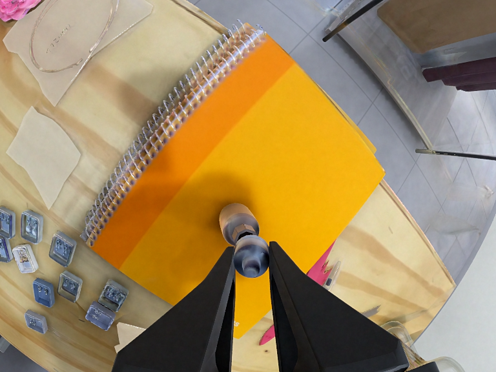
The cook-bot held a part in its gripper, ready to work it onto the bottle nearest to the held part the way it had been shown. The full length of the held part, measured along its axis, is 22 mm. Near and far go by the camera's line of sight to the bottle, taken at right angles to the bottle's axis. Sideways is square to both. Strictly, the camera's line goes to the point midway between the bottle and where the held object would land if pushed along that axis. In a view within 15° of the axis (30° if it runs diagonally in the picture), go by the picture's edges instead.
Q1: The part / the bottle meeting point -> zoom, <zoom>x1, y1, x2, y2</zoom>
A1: <zoom>210, 200, 310, 300</zoom>
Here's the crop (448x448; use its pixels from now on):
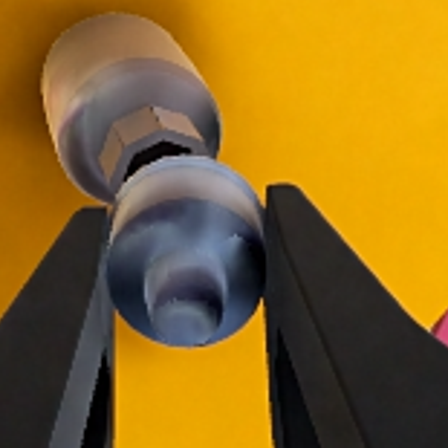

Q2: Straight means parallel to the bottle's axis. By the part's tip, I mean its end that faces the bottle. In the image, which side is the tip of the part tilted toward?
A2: Right

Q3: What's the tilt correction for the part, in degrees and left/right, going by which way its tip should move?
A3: 9° left

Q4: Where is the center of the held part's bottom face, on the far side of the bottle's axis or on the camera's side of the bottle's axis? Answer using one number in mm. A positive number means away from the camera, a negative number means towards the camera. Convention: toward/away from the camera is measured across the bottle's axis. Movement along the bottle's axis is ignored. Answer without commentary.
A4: 0.7

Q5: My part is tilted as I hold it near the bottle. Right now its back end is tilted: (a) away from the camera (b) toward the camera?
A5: b
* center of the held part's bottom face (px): [188, 230]
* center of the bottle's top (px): [164, 179]
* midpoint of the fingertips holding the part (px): [186, 242]
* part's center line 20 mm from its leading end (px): [188, 311]
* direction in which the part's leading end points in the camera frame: [0.02, -0.10, 0.99]
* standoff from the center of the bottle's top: 12.6 mm
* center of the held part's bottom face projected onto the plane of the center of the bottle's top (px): [166, 184]
